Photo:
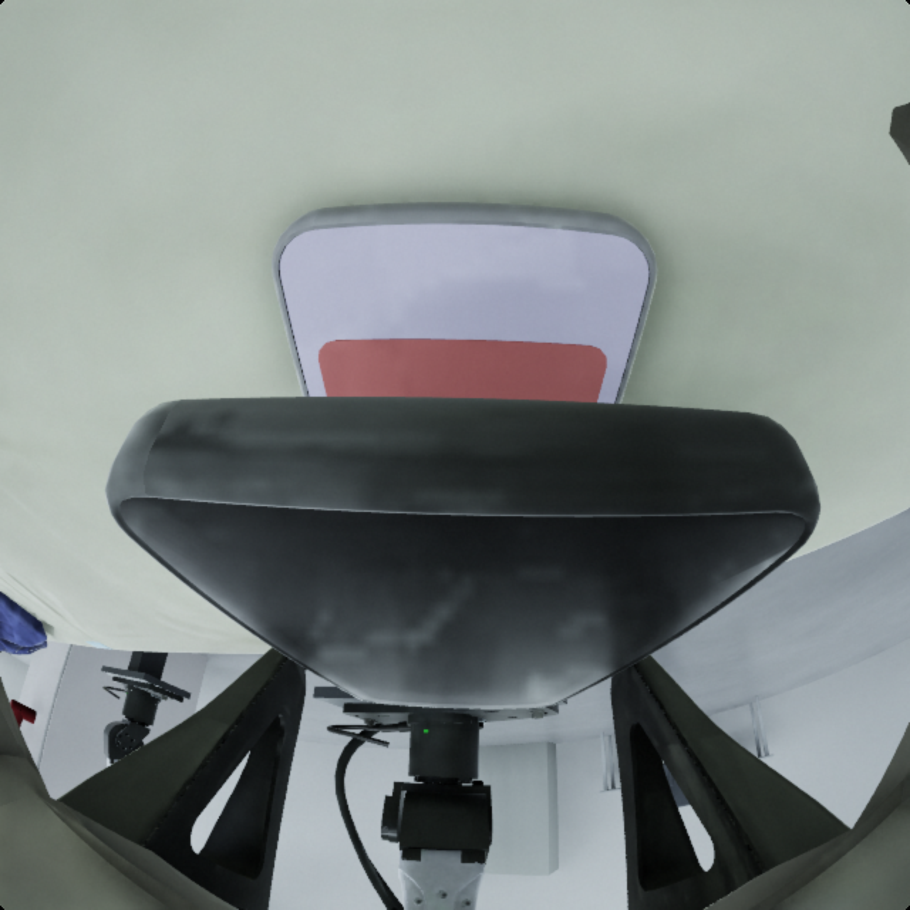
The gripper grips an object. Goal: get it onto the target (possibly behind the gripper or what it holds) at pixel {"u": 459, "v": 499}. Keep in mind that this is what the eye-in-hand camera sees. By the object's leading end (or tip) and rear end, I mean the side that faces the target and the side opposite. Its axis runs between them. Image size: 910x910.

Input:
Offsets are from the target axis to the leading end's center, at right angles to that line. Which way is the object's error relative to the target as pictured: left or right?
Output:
Right
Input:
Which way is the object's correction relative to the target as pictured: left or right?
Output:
Left
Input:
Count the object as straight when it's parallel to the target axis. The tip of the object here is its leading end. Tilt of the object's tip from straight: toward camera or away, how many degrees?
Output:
Toward, 5.2°
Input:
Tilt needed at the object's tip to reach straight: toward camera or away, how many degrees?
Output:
Away, 5.2°
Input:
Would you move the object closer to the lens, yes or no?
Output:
No
